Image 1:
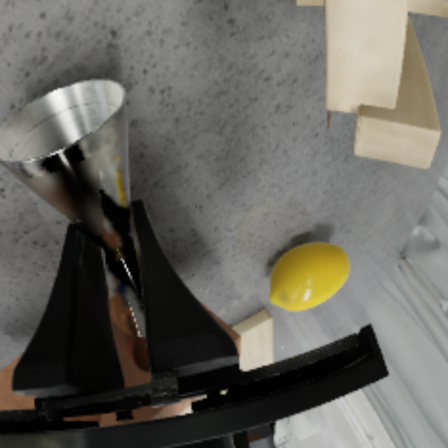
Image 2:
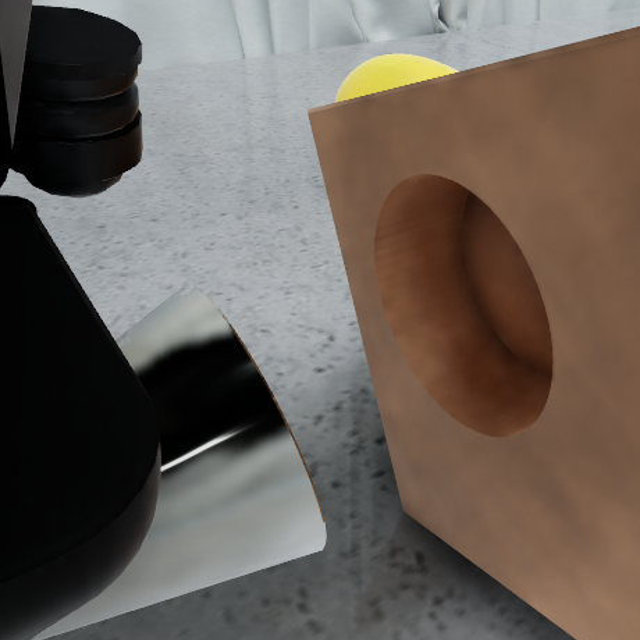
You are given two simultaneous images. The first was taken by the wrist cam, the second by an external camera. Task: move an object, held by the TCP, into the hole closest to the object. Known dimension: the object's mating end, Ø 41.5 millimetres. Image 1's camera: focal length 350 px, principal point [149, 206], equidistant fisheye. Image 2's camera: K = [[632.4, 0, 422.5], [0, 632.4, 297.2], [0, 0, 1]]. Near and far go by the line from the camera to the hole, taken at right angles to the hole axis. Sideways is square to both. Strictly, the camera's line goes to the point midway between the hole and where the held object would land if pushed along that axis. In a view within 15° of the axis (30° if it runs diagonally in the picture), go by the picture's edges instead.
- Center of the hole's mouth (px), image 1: [158, 338]
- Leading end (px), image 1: [148, 302]
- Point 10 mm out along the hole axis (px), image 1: [155, 332]
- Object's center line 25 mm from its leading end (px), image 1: [135, 276]
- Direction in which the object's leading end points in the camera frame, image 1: [0.26, 0.70, 0.67]
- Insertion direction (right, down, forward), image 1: [0.22, 0.65, 0.73]
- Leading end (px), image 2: [249, 417]
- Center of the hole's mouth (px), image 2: [450, 310]
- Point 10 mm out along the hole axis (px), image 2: [398, 332]
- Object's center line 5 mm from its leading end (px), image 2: [216, 435]
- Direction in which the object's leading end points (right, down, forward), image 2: [0.79, -0.40, 0.47]
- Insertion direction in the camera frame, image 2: [0.80, -0.32, 0.51]
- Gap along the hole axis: 3.3 cm
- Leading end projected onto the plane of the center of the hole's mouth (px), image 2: [432, 336]
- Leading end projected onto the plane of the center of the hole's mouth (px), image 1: [161, 324]

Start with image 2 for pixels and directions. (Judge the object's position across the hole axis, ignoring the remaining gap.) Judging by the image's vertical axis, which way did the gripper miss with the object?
Down

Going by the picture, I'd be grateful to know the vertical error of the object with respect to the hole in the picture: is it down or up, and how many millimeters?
Down, 3 mm

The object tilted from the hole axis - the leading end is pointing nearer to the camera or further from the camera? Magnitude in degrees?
3.0 deg nearer

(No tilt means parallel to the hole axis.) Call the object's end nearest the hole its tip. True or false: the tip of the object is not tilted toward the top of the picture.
False

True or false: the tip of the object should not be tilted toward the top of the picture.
True

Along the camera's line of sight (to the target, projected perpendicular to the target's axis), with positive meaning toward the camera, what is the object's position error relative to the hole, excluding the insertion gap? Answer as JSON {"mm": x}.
{"mm": -8}

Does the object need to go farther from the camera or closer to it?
Closer to the camera, by 8 mm.

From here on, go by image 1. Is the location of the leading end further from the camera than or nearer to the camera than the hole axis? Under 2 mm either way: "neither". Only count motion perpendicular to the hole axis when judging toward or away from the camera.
Further
